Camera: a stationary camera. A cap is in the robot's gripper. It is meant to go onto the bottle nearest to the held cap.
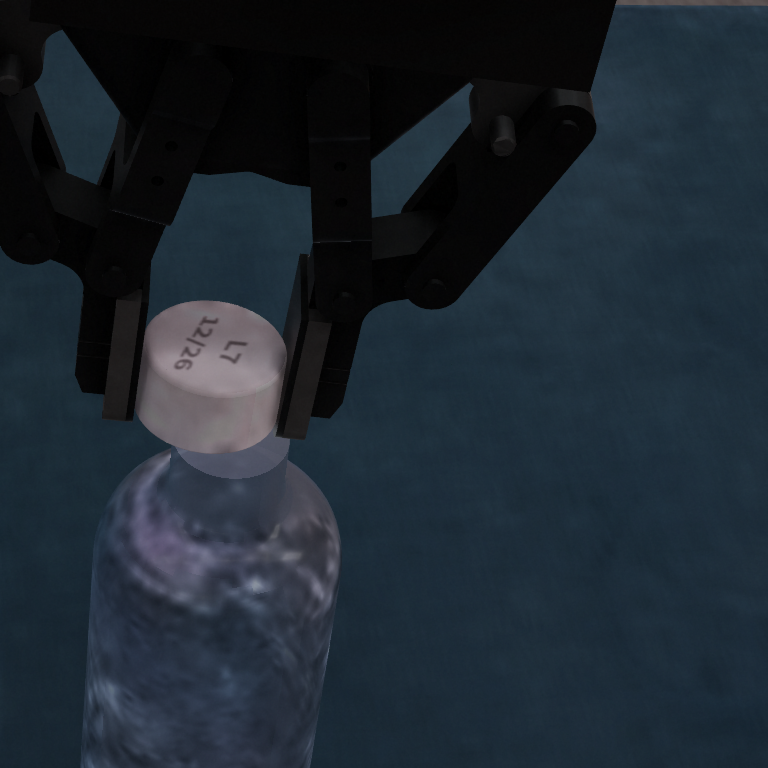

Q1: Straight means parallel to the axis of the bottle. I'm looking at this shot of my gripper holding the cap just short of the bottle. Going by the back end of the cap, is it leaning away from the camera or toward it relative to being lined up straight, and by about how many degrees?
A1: Away from the camera, 3°
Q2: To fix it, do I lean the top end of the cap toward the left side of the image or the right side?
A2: Left side
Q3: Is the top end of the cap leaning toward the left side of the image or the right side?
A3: Right side
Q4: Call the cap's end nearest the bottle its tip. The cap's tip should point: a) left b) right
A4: b
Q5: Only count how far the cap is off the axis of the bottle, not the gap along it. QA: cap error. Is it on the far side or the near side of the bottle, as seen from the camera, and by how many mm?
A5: Far side, 4 mm
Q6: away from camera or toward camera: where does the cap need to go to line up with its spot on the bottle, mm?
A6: toward camera, 4 mm
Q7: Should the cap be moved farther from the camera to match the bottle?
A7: No
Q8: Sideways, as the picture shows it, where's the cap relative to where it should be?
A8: Too far left
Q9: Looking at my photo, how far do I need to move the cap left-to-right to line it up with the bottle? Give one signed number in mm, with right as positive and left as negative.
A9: +6 mm
